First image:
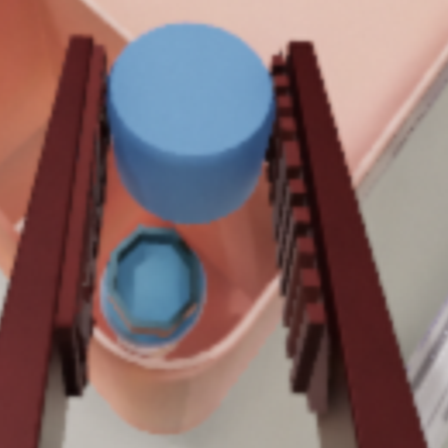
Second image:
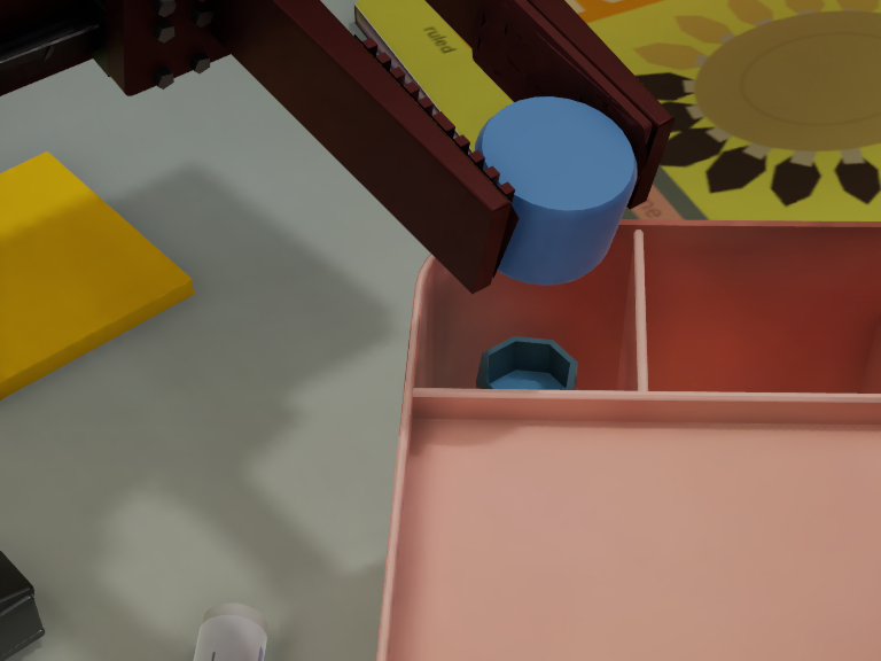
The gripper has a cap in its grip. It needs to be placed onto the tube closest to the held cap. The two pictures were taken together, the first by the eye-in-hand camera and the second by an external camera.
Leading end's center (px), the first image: (187, 158)
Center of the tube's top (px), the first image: (154, 275)
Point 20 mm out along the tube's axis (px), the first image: (154, 249)
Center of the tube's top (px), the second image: (526, 370)
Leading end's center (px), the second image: (537, 232)
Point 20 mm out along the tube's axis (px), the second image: (528, 297)
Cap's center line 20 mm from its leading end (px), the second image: (557, 156)
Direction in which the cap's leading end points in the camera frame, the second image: [-0.12, 0.60, 0.79]
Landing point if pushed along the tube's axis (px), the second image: (534, 407)
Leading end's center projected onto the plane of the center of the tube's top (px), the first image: (178, 233)
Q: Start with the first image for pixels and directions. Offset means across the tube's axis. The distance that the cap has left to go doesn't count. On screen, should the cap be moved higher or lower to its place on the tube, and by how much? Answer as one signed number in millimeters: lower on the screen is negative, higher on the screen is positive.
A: -8.2 mm
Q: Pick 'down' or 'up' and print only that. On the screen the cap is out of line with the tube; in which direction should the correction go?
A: down
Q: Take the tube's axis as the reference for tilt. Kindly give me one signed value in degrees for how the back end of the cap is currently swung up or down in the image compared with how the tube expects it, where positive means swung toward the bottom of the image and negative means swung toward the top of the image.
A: -12°
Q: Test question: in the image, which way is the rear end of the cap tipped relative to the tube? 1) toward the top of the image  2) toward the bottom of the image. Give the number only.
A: 1
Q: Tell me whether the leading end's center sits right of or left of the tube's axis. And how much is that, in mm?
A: Right, 5.7 mm
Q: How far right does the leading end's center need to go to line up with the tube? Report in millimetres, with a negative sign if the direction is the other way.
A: -5.7
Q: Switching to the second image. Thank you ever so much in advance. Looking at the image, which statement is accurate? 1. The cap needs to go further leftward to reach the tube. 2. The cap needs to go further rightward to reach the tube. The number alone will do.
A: 1
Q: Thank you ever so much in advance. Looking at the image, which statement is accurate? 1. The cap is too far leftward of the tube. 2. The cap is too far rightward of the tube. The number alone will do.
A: 2
